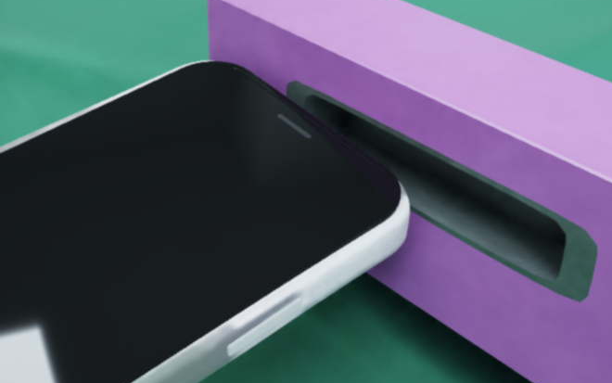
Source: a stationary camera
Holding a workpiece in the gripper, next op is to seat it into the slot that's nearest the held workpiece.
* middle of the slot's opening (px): (418, 179)
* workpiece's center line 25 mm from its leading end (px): (233, 179)
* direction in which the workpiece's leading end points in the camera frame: [0.73, -0.45, 0.52]
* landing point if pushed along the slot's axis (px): (325, 131)
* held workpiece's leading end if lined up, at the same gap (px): (412, 182)
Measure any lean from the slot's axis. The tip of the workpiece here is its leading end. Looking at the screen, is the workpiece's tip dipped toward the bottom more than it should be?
No
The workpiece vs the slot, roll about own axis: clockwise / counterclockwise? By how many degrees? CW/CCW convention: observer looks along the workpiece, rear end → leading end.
clockwise, 8.9°
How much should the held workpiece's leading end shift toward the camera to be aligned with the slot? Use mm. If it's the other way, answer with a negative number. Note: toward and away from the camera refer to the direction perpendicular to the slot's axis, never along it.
25
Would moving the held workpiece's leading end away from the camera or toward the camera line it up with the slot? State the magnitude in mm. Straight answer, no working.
toward, 25 mm
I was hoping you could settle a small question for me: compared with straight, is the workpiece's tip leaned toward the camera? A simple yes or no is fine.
Yes
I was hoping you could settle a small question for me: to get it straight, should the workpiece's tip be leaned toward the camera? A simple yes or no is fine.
No
